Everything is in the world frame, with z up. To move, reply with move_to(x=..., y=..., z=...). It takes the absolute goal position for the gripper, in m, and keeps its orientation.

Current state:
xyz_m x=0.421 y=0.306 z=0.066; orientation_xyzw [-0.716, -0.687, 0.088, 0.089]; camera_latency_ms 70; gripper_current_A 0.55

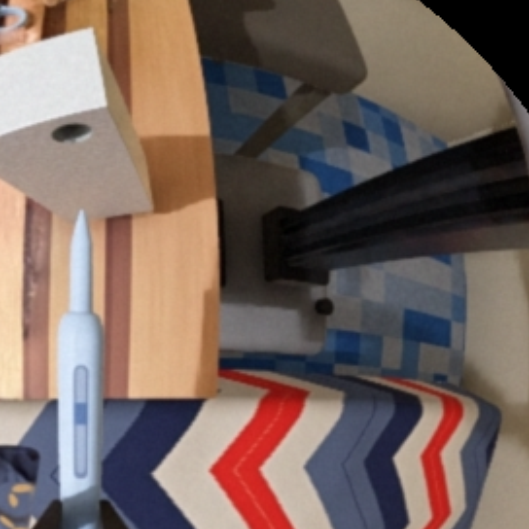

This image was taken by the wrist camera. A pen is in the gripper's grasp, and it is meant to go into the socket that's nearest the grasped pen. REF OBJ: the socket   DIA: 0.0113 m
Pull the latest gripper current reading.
0.55 A
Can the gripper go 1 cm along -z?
move_to(x=0.421, y=0.306, z=0.056)
